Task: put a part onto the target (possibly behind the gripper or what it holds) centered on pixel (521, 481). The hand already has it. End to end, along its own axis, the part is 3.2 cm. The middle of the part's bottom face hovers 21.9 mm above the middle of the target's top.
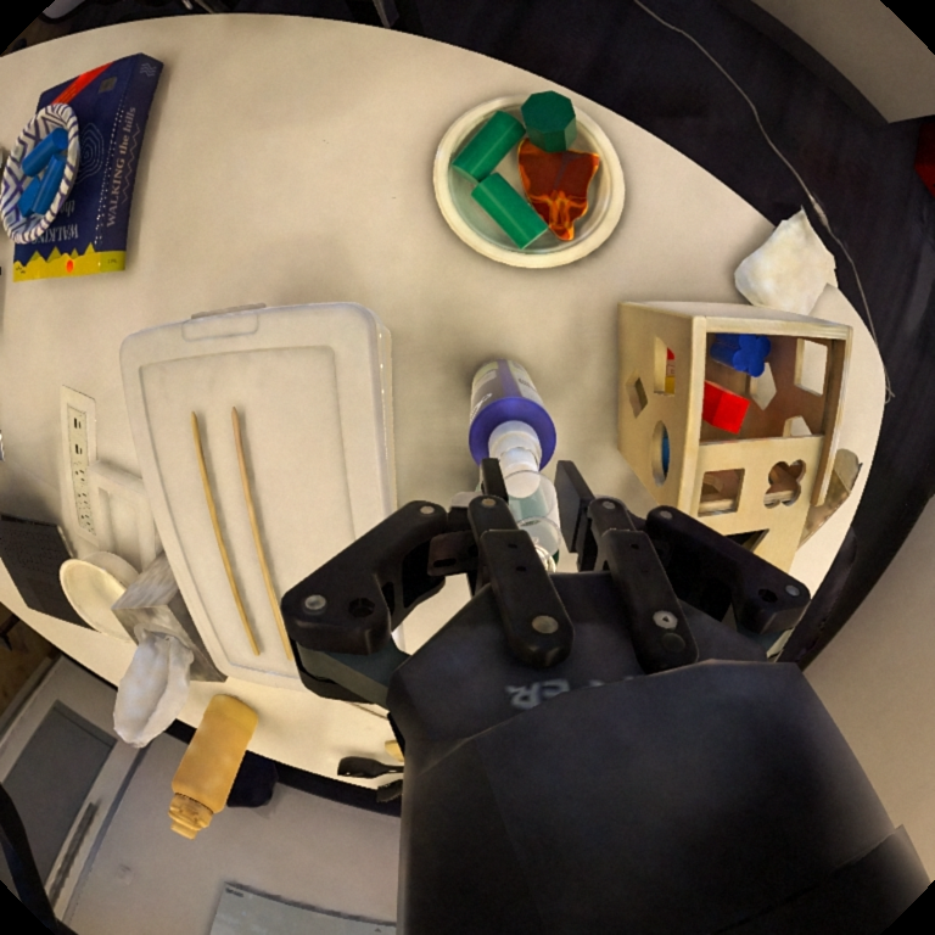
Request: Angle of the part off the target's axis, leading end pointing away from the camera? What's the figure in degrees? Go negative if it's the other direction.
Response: 1

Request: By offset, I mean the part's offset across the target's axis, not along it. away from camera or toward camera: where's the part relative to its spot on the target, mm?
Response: toward camera, 3 mm

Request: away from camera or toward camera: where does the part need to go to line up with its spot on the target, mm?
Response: away from camera, 3 mm

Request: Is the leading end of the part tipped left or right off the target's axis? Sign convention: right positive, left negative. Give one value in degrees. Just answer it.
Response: -1
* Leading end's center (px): [524, 498]
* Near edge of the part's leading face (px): [519, 470]
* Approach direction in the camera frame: [0.03, -0.41, 0.91]
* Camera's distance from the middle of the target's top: 19.6 cm
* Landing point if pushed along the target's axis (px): [520, 475]
